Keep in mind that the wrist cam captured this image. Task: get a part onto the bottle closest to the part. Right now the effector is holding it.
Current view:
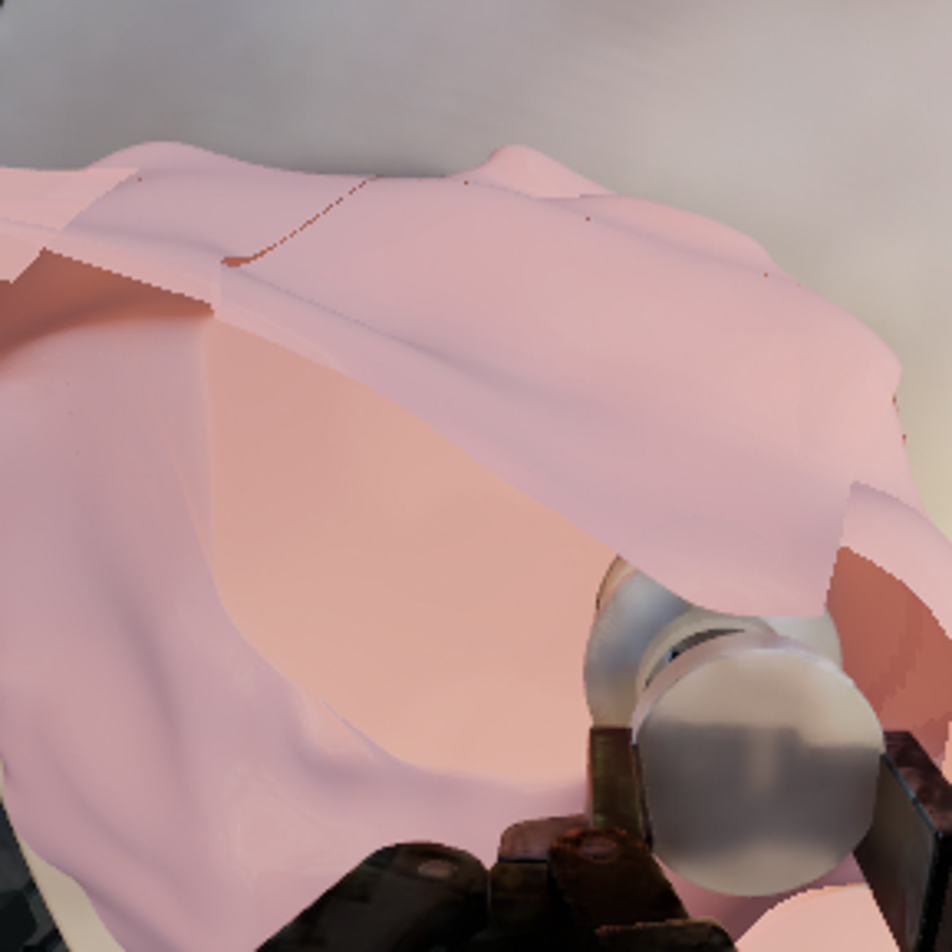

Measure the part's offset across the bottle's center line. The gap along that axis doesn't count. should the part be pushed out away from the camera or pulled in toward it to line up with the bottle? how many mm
pushed out away from the camera, 1.7 mm

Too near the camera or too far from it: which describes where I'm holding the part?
Too near the camera.

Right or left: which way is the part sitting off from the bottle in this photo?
right

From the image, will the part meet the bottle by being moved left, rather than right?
Yes
